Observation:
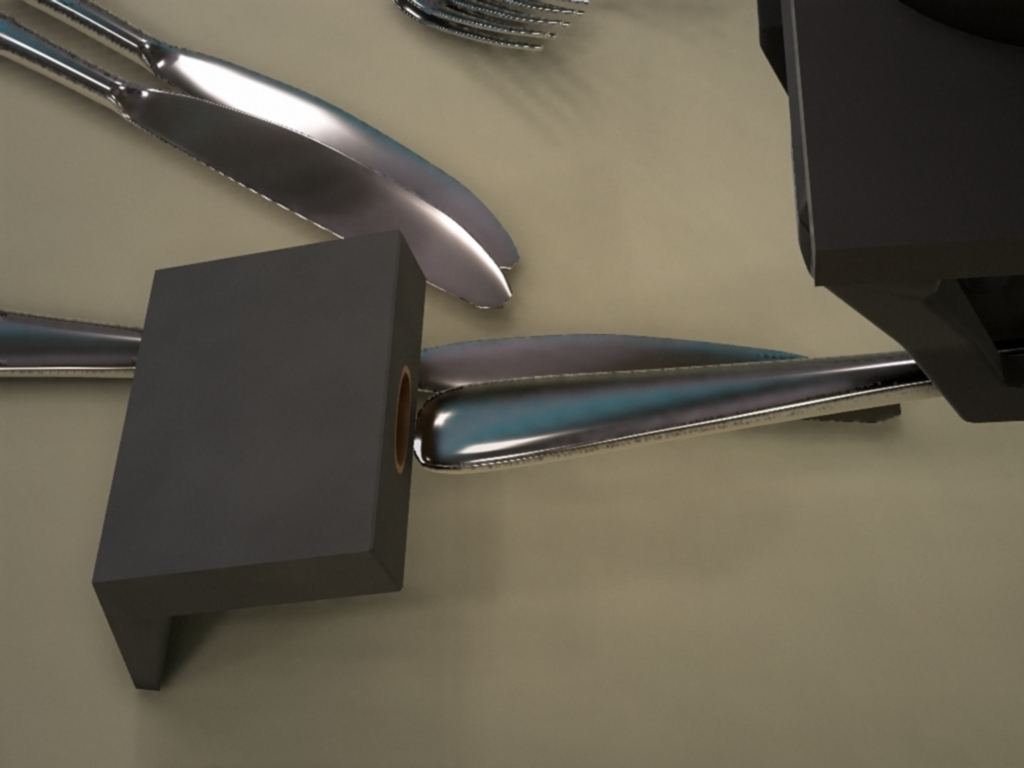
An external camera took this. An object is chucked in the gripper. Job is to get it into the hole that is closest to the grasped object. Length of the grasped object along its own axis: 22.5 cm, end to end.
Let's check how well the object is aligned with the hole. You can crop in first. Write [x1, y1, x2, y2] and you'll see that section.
[330, 220, 810, 700]
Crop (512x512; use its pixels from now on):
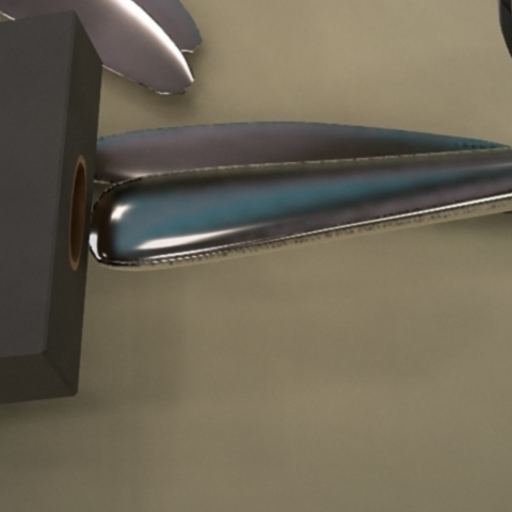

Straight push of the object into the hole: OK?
Not yet. Move the object 3 mm toward the top of the picture and 3 mm to the near side. Then guide it straight in.

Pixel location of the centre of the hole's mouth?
[78, 211]

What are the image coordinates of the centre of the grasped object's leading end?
[91, 228]

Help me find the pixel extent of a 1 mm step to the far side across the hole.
1.9

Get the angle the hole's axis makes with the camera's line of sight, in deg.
71.7

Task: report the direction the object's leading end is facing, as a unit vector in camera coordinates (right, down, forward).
[-0.96, 0.12, 0.25]

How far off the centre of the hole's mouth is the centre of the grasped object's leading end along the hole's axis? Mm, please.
1 mm

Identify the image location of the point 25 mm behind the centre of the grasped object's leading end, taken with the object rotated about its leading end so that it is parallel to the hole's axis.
[236, 208]

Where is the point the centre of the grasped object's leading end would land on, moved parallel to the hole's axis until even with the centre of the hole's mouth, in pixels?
[86, 228]
